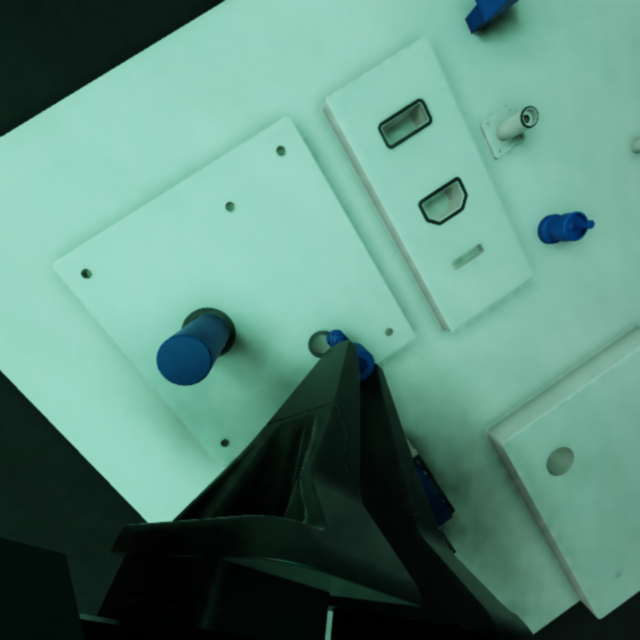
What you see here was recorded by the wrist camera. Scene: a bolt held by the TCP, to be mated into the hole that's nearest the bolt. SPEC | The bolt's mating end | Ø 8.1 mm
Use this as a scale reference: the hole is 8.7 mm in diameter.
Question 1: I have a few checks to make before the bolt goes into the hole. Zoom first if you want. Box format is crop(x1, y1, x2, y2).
crop(280, 300, 380, 400)
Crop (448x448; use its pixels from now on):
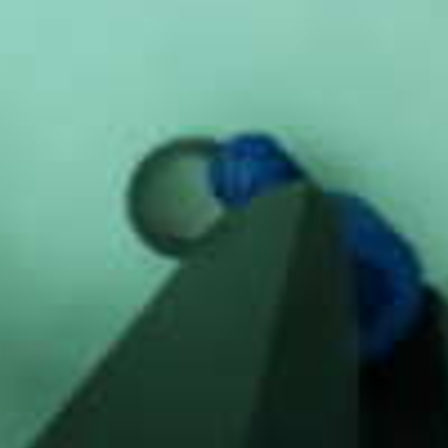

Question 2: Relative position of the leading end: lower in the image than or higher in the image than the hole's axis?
higher

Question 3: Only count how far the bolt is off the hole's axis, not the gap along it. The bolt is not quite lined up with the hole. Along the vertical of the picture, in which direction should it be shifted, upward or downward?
Downward
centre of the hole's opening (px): [189, 199]
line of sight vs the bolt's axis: 28°
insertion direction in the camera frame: [-0.15, -0.17, 0.97]
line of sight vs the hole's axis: 17°
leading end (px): [245, 168]
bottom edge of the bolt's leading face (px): [243, 206]

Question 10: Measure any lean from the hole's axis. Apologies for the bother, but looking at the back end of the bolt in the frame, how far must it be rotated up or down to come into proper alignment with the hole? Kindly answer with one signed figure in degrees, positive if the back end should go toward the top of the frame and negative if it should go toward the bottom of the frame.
+9°

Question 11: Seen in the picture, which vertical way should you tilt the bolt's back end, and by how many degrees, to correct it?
Up, 9°
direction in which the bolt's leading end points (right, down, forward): [-0.26, -0.32, 0.91]
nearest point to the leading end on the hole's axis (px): [196, 209]
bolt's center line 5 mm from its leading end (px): [261, 187]
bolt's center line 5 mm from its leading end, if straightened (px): [256, 179]
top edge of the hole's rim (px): [189, 155]
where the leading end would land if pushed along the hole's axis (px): [237, 158]
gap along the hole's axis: 4 mm
